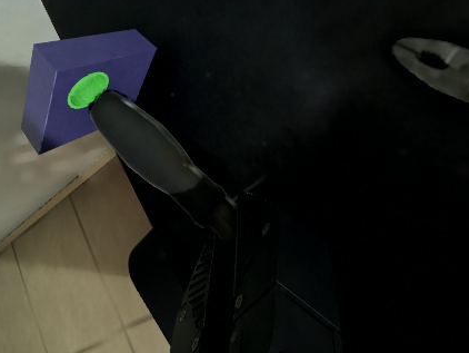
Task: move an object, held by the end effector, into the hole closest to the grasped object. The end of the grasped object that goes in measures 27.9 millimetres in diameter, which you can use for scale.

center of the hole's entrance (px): (88, 90)
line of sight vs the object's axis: 59.2°
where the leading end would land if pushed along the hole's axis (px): (95, 95)
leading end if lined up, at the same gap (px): (94, 97)
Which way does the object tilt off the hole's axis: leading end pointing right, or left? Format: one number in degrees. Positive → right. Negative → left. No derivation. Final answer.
-2.8
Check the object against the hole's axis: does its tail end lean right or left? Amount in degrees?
right, 2.8°
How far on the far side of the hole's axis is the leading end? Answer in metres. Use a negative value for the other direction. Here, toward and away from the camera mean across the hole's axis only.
0.010
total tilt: 2.9°
